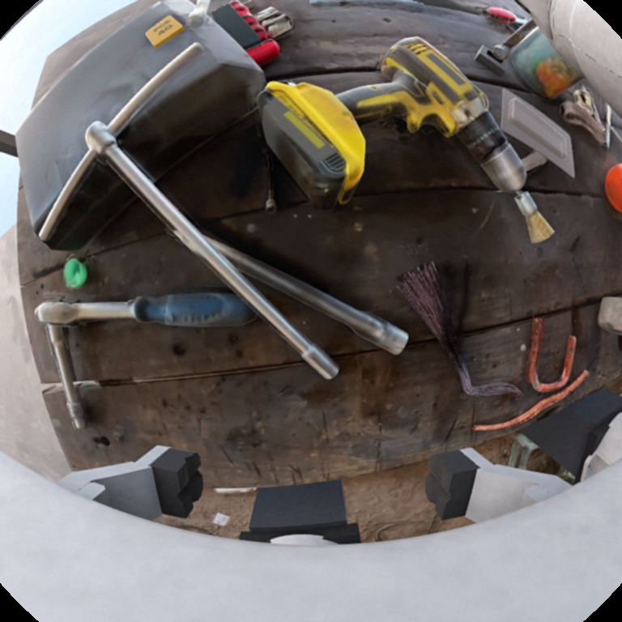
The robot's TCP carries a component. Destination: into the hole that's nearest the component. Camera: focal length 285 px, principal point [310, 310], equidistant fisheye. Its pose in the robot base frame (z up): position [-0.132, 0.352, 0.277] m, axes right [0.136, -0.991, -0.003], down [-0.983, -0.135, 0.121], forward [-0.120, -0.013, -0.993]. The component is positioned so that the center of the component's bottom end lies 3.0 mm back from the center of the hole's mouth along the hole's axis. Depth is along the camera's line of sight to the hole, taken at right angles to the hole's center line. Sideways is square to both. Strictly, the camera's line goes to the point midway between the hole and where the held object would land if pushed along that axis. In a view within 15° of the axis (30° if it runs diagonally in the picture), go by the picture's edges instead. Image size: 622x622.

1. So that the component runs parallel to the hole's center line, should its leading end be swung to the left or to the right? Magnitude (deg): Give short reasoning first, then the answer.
Leading end at [496, 56]
10 mm back along its center line: [500, 52]
If it were straight, that would be at [499, 52]
The difference has a component of 0.6 px to the right
At about 0.74 px/mm, that's 0.6 / 0.74 = 0.8 mm
Its tail end leans asin(0.8 / 10) = 5° that way, so its leading end points to the left
Answer: right, 5 deg
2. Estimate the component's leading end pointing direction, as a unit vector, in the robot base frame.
[0.03, 0.08, -1.00]
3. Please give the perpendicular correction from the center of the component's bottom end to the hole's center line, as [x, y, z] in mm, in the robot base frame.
[0.5, -0.2, 0.0]
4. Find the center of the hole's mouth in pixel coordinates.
[495, 57]
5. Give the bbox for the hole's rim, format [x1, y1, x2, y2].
[486, 49, 503, 65]
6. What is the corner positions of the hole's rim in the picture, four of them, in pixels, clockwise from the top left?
[487, 49], [503, 60], [502, 65], [486, 53]
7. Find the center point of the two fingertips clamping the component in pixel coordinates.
[550, 10]
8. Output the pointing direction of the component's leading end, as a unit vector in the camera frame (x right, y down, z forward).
[-0.07, -0.16, 0.98]
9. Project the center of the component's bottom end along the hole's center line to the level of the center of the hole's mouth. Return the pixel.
[495, 57]
